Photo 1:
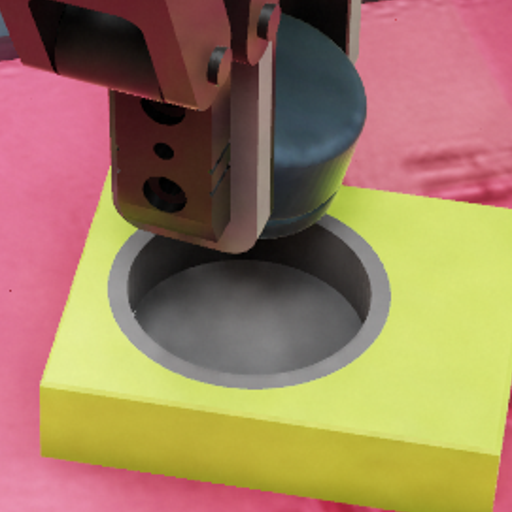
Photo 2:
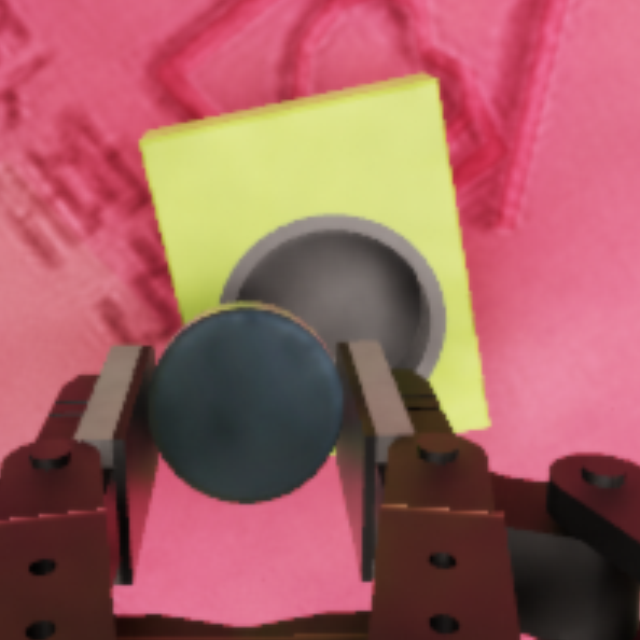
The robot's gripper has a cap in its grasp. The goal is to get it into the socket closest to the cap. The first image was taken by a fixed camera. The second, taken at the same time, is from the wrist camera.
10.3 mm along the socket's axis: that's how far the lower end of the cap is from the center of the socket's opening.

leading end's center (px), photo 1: (234, 158)
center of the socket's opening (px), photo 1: (249, 288)
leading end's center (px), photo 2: (246, 392)
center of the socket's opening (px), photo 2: (331, 326)
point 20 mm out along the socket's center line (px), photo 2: (339, 366)
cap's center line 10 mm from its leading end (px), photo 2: (245, 400)
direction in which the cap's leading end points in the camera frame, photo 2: [0.00, -0.01, 1.00]
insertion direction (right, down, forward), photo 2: [0.02, -0.28, 0.96]
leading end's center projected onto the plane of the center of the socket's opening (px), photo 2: (247, 370)
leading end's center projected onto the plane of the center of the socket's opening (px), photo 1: (232, 209)
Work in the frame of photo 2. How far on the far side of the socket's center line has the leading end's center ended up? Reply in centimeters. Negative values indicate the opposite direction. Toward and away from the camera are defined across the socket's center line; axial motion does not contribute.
0.76
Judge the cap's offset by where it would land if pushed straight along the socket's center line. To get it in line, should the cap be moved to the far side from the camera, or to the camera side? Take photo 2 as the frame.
To the camera side, 7.6 mm.
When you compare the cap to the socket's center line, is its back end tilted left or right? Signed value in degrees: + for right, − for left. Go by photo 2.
1.9
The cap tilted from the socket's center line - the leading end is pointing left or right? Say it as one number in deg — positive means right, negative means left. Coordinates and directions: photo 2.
-1.9
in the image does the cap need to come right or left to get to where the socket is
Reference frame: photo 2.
right
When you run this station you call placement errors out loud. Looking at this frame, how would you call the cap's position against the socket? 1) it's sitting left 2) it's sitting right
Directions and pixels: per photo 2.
1
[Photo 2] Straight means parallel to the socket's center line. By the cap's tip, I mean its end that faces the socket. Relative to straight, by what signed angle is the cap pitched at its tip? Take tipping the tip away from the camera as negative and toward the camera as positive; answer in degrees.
-15.5°
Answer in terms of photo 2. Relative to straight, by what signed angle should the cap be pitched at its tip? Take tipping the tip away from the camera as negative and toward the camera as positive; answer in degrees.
+15.5°
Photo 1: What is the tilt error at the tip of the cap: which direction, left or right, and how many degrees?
Left, 14.4°
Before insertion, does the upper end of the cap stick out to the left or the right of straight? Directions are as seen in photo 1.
right
